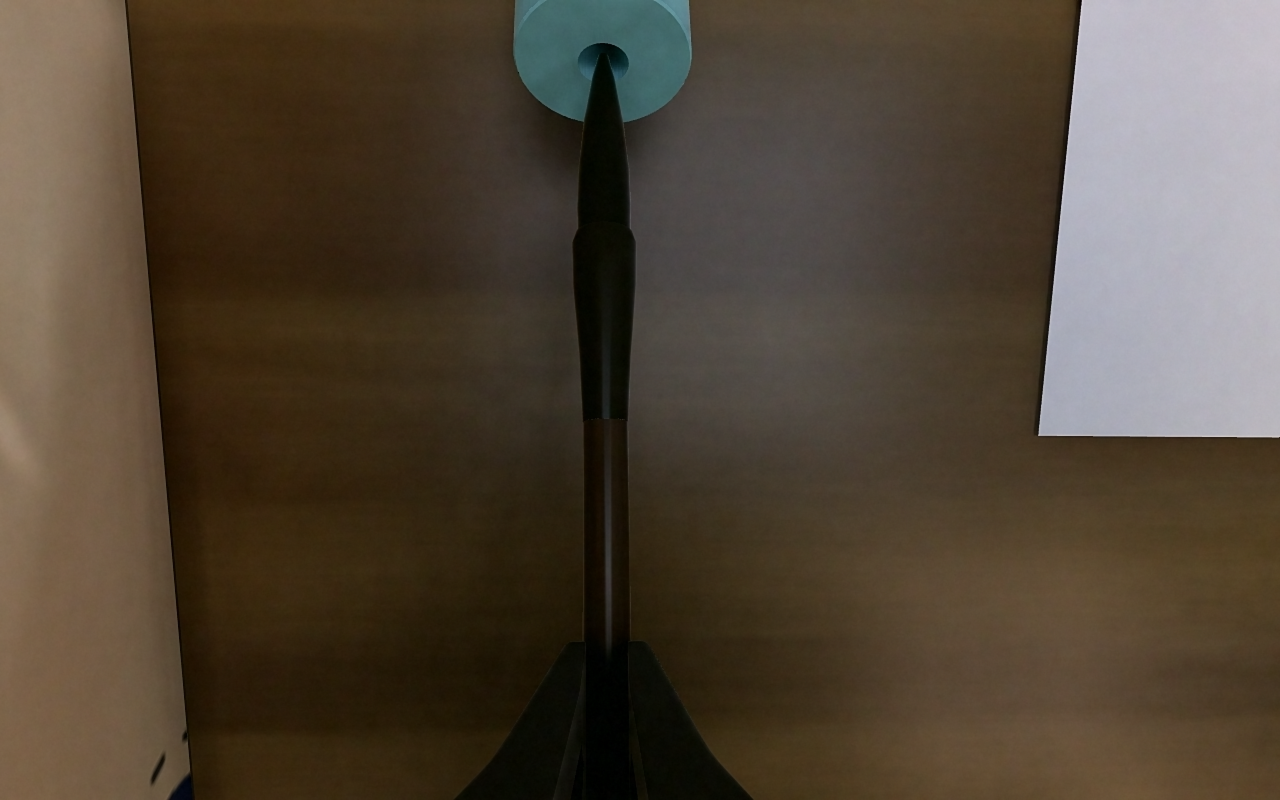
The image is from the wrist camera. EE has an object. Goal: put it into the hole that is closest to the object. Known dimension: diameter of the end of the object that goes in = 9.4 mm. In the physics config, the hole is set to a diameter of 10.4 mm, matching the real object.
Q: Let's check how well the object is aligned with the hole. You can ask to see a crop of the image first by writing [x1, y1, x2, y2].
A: [470, 0, 700, 230]
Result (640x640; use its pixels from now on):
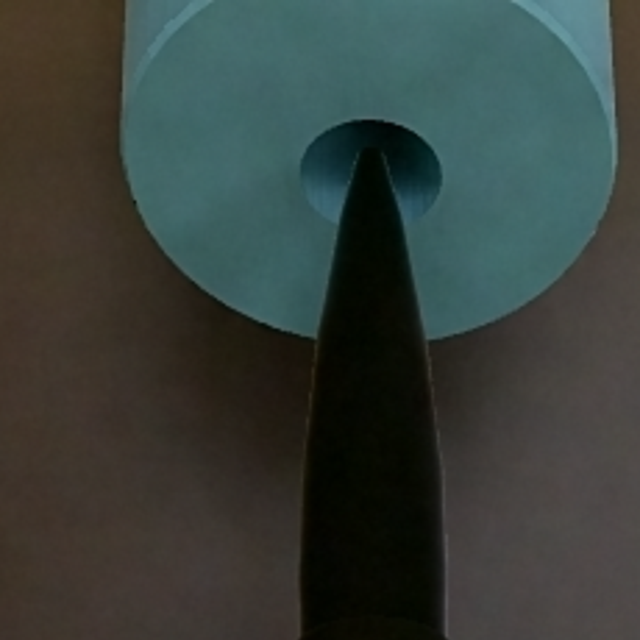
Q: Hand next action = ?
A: Swing the object's tail end 5 degrees nearer to the camera, pivoting on its leading end. Move the object 4.4 mm further from the camera. Then guide it straight in.
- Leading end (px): (370, 149)
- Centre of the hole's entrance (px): (370, 177)
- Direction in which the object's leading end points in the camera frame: [-0.02, -0.98, 0.19]
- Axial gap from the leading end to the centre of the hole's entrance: 1.8 mm
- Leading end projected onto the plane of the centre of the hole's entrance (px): (370, 128)
